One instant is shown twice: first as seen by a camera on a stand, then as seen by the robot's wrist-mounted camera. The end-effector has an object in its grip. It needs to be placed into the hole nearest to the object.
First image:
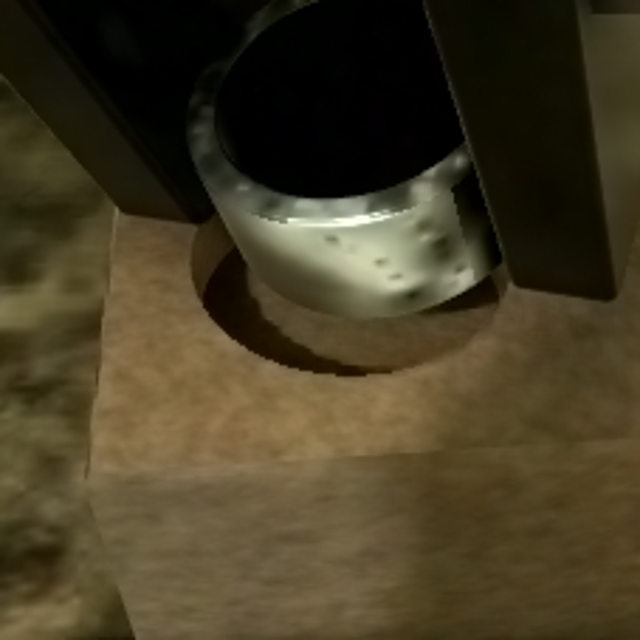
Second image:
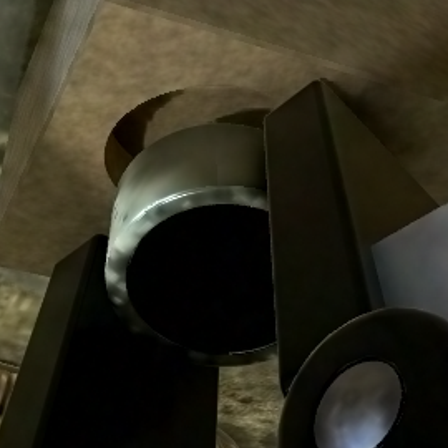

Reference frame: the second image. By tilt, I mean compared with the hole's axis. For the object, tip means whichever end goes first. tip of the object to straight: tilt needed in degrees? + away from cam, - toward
-16°
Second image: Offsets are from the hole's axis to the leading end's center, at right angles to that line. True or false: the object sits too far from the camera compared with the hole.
True
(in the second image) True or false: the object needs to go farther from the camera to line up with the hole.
False
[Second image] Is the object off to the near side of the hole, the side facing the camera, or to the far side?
far
